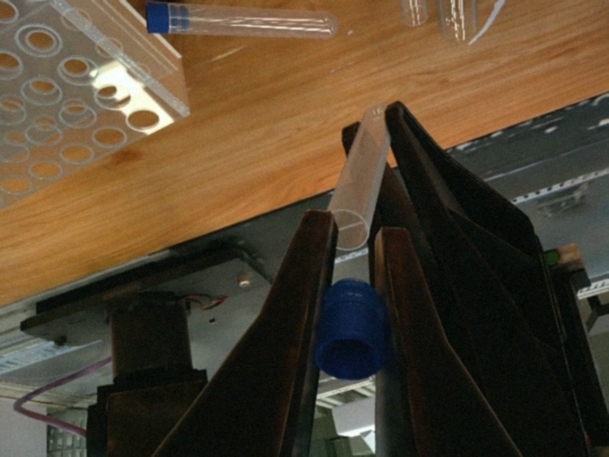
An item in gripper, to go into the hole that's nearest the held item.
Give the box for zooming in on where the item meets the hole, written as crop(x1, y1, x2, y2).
crop(210, 160, 480, 430)
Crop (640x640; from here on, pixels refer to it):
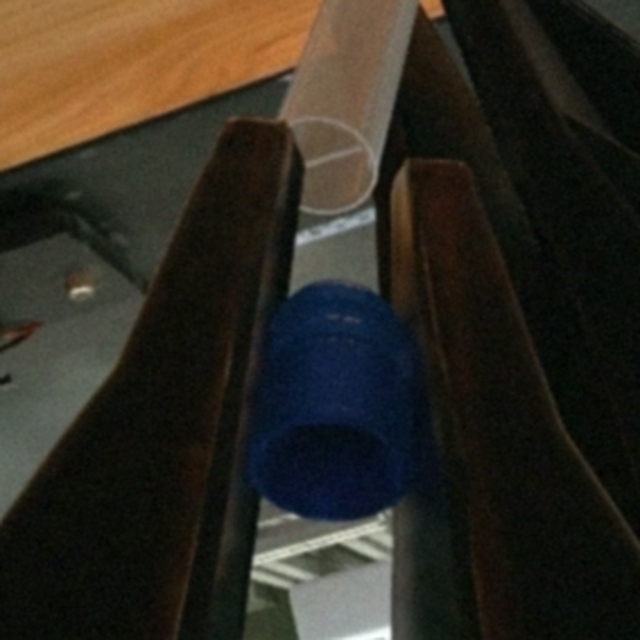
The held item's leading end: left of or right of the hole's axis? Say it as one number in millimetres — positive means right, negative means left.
+6
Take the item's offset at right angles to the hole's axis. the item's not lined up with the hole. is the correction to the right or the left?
to the left
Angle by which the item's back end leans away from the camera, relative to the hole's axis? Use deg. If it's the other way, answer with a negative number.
+4
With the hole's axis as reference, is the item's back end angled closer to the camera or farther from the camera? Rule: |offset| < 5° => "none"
none
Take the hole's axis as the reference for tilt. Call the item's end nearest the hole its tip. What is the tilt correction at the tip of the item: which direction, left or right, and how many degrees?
Right, 8°
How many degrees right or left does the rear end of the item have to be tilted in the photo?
8° left.
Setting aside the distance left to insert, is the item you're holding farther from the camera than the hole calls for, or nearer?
Nearer
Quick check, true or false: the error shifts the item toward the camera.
True
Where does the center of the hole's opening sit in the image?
(318, 166)
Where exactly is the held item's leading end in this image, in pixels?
(336, 317)
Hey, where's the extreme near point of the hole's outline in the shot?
(330, 122)
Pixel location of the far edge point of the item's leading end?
(323, 359)
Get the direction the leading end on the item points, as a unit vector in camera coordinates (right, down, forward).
[0.10, -0.62, 0.78]
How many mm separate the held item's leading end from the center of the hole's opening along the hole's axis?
26 mm
